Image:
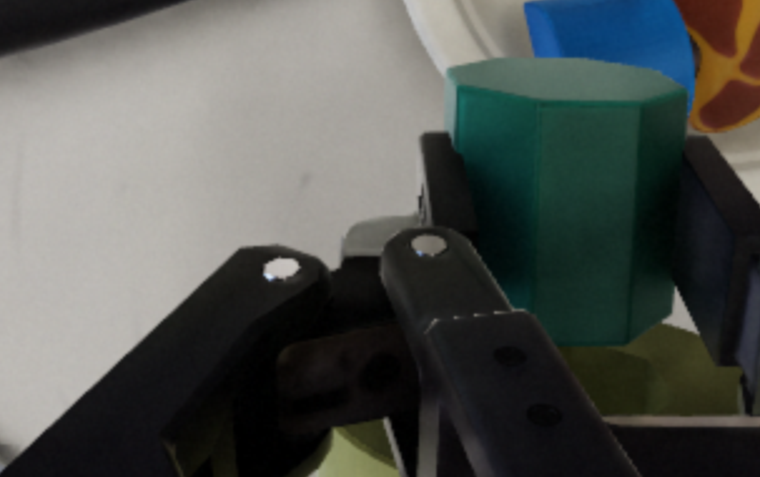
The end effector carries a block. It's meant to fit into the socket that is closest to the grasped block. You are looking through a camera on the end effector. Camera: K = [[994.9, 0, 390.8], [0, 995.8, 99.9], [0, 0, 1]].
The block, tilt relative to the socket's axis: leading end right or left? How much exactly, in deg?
1 degree left

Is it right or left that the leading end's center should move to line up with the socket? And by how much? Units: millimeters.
0.3 mm left

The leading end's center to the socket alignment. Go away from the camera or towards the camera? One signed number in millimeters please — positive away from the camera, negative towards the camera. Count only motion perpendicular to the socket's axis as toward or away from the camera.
-0.5

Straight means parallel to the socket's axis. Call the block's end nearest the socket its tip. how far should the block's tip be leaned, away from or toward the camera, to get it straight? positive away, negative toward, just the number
-5°

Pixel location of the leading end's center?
[551, 299]

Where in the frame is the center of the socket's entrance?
[547, 379]

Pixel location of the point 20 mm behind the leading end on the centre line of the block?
[557, 190]

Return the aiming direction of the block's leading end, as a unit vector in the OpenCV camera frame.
[-0.01, 0.97, 0.22]

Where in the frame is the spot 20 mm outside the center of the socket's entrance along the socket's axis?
[550, 269]

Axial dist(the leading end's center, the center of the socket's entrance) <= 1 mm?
No

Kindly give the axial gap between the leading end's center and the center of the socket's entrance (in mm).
14.4

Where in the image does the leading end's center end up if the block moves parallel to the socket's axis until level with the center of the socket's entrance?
[549, 378]
